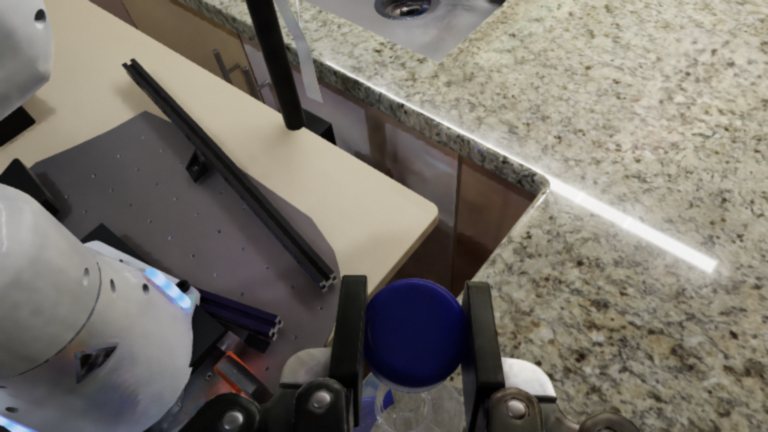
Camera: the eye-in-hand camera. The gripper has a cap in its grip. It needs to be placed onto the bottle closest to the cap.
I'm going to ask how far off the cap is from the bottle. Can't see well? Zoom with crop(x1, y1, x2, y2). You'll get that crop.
crop(310, 212, 530, 432)
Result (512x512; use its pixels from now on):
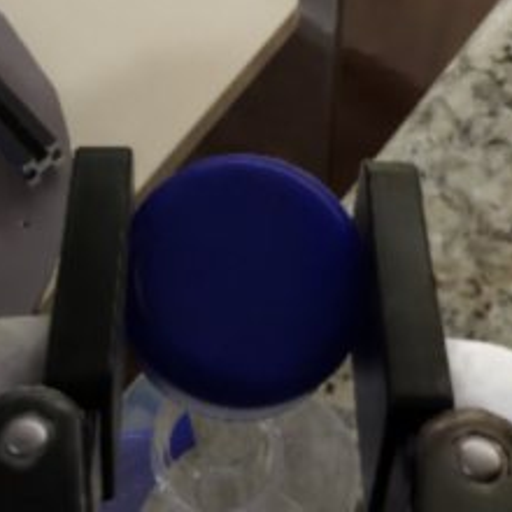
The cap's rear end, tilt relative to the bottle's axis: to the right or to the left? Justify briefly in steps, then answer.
Lower end at (234, 306)
20 mm back along its center line: (243, 274)
If it were straight, that would be at (228, 248)
The difference has a component of 14.1 px to the right
At about 8.4 px/mm, that's 14.1 / 8.4 = 1.7 mm
Its rear end leans asin(1.7 / 20) = 5° that way, so its lower end points to the left
Answer: right
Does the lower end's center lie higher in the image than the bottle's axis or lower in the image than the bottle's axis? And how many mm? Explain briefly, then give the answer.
Lower end at (234, 306), bottle at (213, 428)
Gap along the axis ≈ 106.4 mm
Pushed straight on, it lands at (254, 482)
Its miss has a component of 55.2 px toward the bottom of the picture
Scale that way ≈ 4.92 px/mm
Offset = 55.2 / 4.92 = 11.2 mm
Answer: 11.2 mm lower
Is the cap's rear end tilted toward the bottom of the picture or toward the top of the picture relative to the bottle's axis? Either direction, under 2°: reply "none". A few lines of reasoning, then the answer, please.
Lower end at (234, 306)
20 mm back along its center line: (243, 274)
If it were straight, that would be at (228, 248)
The difference has a component of 25.6 px toward the bottom of the picture
At about 7.98 px/mm, that's 25.6 / 7.98 = 3.2 mm
Its rear end leans asin(3.2 / 20) = 9° that way, so its lower end points toward the top of the picture
Answer: down
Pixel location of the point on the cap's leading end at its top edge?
(232, 197)
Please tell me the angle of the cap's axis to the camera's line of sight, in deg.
11
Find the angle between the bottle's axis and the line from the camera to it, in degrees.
15
